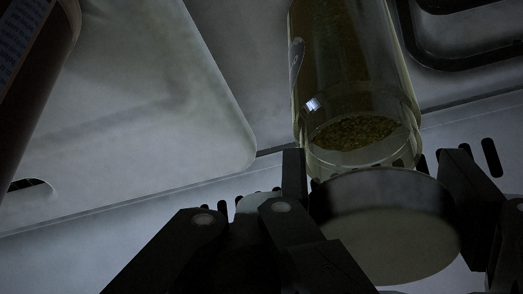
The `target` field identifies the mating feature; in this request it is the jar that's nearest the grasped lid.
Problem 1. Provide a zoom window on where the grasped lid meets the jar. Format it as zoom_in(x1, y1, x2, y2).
zoom_in(210, 4, 500, 294)
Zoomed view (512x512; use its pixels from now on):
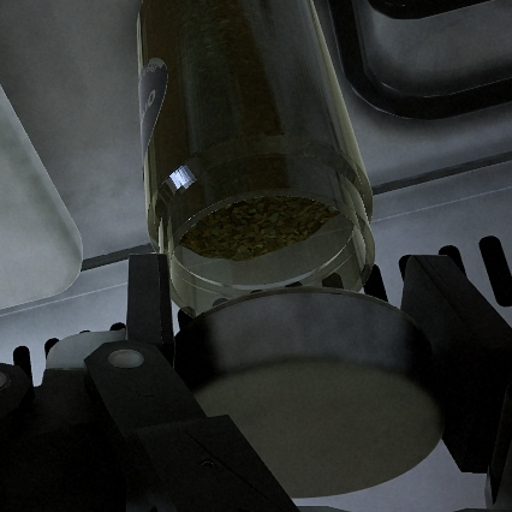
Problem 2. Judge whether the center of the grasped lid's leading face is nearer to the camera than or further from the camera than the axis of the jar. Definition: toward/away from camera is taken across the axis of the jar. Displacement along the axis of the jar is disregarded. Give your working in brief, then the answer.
Leading end at (293, 368), jar at (266, 268)
Gap along the axis ≈ 22.6 mm
Pushed straight on, it lands at (276, 272)
Its miss has a component of 5.9 px further from the camera
Scale that way ≈ 3.51 px/mm
Offset = 5.9 / 3.51 = 1.7 mm
So: Further
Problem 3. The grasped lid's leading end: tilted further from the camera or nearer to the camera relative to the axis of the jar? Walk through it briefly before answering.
Leading end at (293, 368)
10 mm back along its center line: (299, 418)
If it were straight, that would be at (302, 417)
The difference has a component of 0.9 px further from the camera
At about 3.33 px/mm, that's 0.9 / 3.33 = 0.3 mm
Its back end leans asin(0.3 / 10) = 2° that way, so its leading end points nearer to the camera
So: Nearer
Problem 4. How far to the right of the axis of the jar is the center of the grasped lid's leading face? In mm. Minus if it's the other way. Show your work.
Leading end at (293, 368), jar at (266, 268)
Gap along the axis ≈ 22.6 mm
Pushed straight on, it lands at (276, 272)
Its miss has a component of 9.0 px to the right
Scale that way ≈ 5.35 px/mm
Offset = 9.0 / 5.35 = 1.7 mm
So: 1.7
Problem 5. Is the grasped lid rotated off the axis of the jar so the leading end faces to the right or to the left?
Right
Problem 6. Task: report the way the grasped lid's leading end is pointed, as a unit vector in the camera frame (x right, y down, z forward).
[0.05, -0.75, 0.66]
